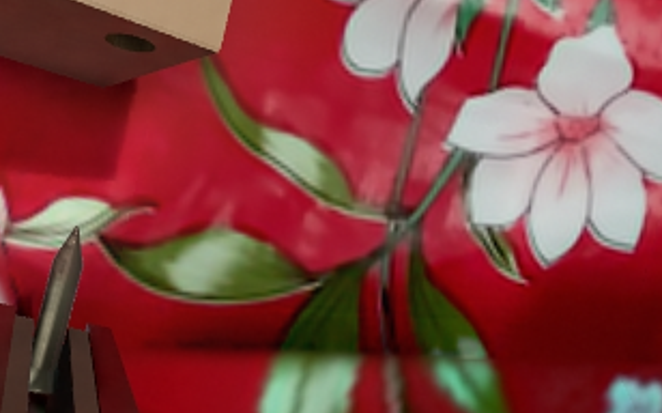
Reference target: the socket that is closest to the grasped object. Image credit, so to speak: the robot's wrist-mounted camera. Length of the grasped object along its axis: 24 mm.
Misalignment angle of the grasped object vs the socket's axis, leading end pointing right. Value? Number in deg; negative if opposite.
2
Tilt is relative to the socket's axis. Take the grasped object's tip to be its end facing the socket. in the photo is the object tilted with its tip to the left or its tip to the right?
right
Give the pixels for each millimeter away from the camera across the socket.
2.0
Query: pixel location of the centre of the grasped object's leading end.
[77, 226]
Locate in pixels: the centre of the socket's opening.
[130, 43]
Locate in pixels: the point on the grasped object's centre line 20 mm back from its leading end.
[44, 356]
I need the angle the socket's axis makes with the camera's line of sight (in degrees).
74 degrees
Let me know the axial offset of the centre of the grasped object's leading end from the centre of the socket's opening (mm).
27.6 mm
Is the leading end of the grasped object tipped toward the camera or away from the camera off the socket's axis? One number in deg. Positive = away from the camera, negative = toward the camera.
-1
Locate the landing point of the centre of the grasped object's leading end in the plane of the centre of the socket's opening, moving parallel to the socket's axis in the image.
[118, 41]
